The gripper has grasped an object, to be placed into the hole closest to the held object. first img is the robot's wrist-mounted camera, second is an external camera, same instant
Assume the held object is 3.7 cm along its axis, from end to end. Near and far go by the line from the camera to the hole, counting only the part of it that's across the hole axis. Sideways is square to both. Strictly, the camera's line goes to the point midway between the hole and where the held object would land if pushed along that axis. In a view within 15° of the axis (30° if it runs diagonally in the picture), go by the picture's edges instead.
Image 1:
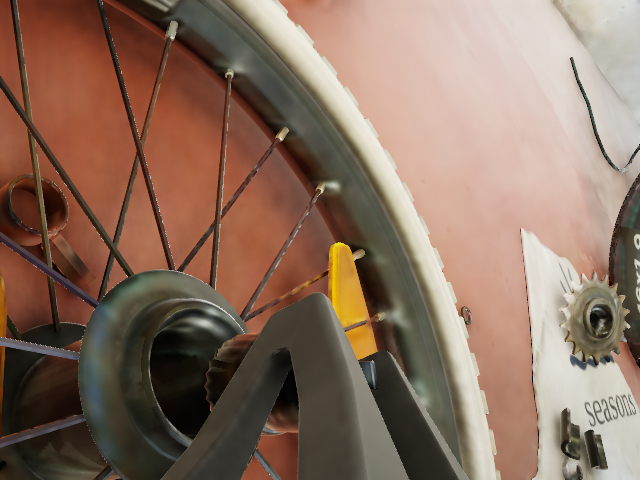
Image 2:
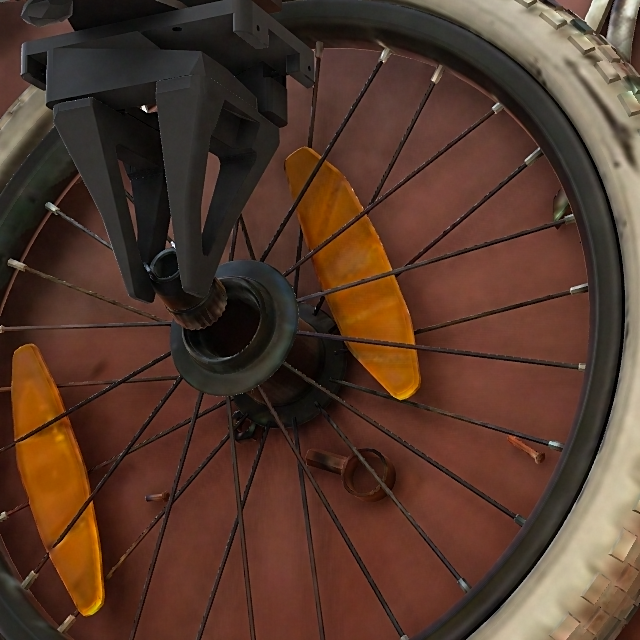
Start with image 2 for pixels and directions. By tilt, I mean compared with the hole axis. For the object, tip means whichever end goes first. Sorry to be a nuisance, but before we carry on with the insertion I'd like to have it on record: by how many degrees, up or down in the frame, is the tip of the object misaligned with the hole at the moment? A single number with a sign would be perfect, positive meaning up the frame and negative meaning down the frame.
-10.3°

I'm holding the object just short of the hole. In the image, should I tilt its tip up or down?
Up

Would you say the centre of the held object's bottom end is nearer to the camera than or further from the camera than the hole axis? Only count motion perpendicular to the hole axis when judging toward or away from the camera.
further

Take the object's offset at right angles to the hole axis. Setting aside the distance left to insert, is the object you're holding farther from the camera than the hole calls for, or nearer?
Farther

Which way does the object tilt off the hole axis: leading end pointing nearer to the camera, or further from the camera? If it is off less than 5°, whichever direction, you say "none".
nearer
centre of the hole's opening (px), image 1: [207, 372]
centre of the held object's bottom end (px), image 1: [240, 383]
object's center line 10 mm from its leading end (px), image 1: [267, 383]
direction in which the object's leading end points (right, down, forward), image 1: [-0.71, 0.16, 0.69]
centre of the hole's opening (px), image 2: [222, 319]
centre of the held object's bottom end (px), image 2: [203, 307]
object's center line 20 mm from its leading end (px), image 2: [180, 280]
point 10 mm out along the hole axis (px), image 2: [210, 311]
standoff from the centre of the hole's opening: 8.0 mm
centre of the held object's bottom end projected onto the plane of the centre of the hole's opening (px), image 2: [212, 314]
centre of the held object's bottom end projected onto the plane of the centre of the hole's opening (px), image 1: [218, 390]
